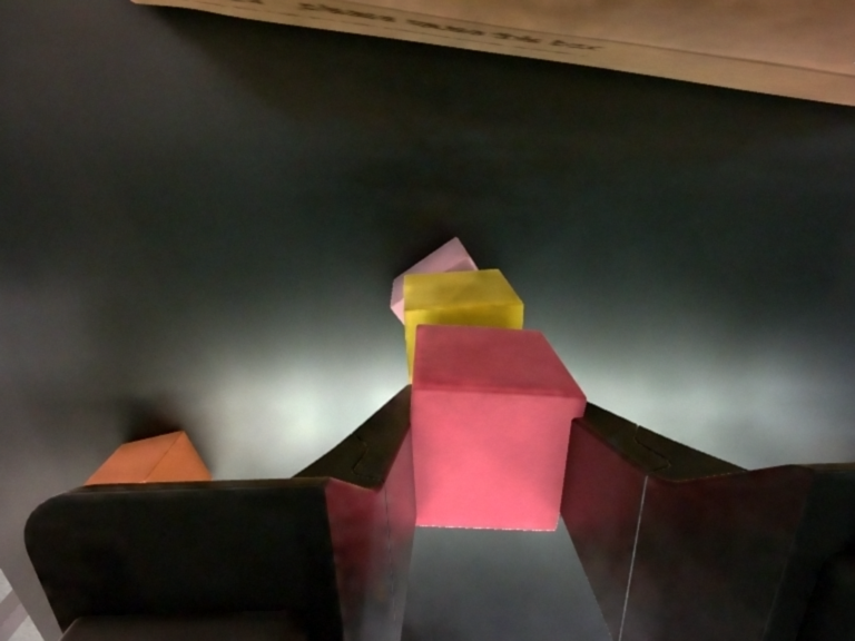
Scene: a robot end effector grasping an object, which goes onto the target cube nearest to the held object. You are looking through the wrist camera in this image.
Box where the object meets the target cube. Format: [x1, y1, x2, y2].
[350, 260, 650, 560]
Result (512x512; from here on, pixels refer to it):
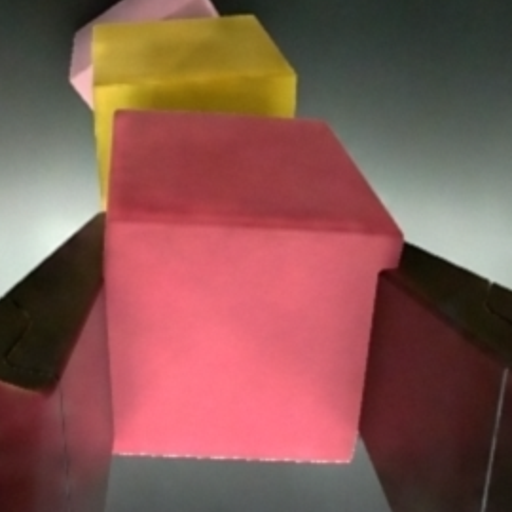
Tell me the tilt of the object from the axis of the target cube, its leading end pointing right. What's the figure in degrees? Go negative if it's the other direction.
2
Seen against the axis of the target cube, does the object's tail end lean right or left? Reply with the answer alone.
Left
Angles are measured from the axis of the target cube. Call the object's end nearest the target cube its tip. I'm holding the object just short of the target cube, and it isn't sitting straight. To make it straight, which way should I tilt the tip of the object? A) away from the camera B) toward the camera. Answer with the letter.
B
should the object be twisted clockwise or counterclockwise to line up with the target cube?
counterclockwise
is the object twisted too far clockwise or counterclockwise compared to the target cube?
clockwise
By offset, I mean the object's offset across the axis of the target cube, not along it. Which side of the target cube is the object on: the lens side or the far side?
the far side
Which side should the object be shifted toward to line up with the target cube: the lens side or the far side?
the lens side
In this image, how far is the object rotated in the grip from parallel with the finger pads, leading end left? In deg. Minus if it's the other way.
0
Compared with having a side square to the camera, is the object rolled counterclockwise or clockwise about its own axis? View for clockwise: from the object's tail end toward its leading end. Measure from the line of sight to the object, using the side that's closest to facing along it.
Clockwise
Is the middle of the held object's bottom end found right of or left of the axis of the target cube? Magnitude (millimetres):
0.2 mm right
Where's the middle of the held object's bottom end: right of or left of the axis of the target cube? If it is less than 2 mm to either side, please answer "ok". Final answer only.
ok
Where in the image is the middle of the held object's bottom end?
(208, 209)
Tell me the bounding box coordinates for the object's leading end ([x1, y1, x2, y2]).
[100, 104, 328, 301]
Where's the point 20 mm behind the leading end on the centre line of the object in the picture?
(223, 279)
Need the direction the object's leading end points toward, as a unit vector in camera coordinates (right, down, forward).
[0.00, -0.36, 0.93]
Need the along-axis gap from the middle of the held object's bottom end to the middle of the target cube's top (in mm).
6.3
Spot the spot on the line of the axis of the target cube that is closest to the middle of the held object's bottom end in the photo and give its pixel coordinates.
(201, 187)
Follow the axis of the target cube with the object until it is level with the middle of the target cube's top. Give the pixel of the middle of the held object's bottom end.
(203, 190)
